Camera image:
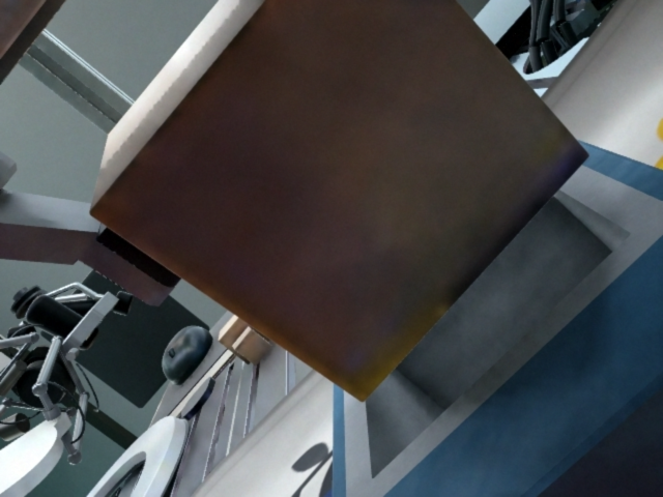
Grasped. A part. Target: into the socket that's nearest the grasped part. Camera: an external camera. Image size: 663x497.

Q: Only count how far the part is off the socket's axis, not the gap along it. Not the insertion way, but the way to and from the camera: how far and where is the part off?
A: 7.9 mm too far from the camera
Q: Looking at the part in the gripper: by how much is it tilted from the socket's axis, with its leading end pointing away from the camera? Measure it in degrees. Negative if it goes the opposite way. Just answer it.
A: 14
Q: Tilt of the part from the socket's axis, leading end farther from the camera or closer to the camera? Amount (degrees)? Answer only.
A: farther, 14°
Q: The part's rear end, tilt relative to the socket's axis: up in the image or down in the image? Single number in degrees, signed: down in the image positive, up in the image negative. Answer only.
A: 0
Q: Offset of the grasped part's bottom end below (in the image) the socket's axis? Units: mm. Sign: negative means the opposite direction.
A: -4.3
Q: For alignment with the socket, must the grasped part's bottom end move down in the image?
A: yes
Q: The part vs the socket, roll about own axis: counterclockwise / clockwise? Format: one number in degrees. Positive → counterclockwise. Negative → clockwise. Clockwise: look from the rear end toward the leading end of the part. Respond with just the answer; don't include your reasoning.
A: 7
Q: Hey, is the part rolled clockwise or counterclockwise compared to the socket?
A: counterclockwise
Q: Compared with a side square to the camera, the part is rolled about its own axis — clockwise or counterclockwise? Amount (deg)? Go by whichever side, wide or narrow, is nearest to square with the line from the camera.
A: 0°
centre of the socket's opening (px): (461, 299)
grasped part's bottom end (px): (413, 229)
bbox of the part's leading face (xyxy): [295, 104, 592, 404]
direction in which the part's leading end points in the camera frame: [0.71, 0.57, 0.42]
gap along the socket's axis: 15.7 mm
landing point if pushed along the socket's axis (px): (464, 275)
